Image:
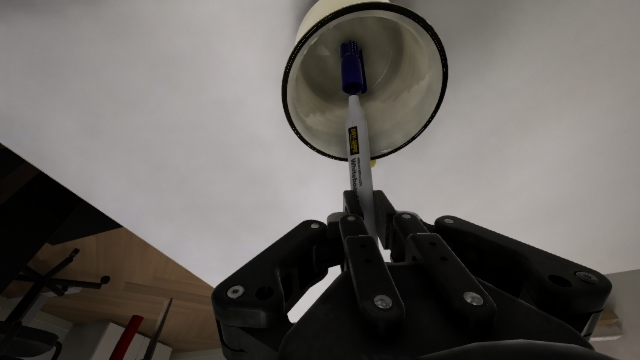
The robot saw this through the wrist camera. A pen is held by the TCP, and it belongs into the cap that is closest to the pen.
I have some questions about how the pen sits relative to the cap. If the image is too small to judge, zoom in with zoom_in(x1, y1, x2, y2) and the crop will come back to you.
zoom_in(310, 40, 410, 140)
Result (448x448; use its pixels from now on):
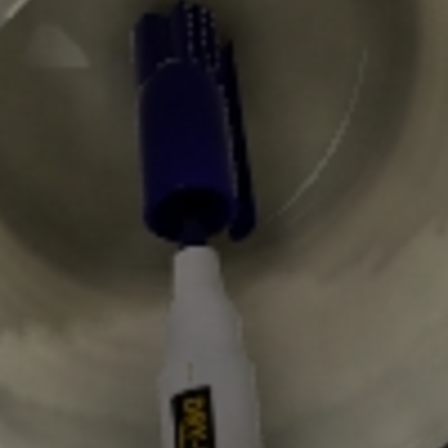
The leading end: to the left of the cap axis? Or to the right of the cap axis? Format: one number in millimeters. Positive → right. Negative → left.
0
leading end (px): [191, 218]
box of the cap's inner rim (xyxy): [151, 188, 231, 238]
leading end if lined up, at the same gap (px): [191, 218]
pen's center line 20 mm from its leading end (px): [201, 327]
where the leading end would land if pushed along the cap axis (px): [191, 214]
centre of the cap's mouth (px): [190, 214]
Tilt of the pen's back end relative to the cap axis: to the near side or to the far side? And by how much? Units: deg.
far side, 2.4°
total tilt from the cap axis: 2.5°
